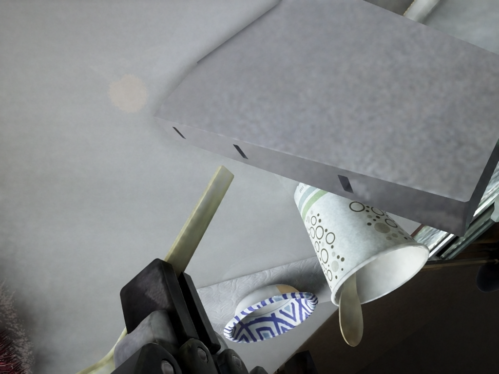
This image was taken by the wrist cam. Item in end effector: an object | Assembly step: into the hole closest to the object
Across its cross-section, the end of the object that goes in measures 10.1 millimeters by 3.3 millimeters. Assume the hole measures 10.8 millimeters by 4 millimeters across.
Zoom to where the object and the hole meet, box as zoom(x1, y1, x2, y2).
zoom(160, 120, 260, 220)
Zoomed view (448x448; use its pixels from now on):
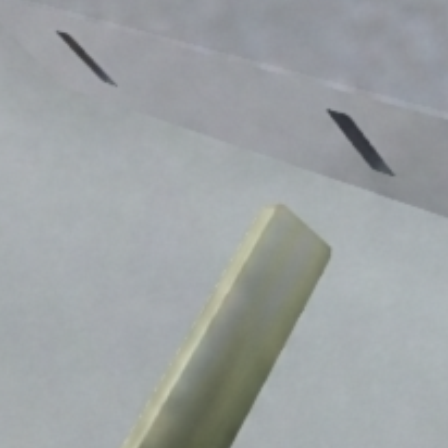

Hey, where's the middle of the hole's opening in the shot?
(360, 143)

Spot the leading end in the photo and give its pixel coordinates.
(299, 226)

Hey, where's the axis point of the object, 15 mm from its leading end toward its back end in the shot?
(235, 341)

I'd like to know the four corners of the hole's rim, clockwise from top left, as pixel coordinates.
(323, 107), (348, 114), (396, 177), (371, 169)

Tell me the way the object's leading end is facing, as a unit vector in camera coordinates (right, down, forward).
[0.43, -0.83, 0.36]

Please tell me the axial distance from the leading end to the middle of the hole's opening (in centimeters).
0.98

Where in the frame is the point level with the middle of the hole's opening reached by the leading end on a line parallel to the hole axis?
(350, 158)

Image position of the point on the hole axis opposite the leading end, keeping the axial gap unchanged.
(308, 214)

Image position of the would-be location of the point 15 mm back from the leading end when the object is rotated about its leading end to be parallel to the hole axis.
(219, 335)

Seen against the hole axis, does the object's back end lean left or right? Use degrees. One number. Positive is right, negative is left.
+7

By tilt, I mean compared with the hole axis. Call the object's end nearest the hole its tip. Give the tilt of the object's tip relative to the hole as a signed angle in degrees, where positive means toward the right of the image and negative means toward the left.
-7°

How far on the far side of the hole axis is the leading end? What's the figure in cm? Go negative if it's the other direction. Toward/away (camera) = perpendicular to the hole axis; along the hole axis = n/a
+0.67

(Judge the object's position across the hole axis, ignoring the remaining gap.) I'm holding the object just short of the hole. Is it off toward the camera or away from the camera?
It's off away from the camera.

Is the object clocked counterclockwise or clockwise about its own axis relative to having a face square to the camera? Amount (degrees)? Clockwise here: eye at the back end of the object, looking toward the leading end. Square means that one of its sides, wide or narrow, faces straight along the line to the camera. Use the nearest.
33 degrees clockwise

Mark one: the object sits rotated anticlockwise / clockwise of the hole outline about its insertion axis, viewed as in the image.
anticlockwise

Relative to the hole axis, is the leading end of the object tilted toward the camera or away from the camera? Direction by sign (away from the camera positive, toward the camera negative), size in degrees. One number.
+8

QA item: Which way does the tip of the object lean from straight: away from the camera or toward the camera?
The tip leans 8° away from the camera.

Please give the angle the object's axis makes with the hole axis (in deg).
10
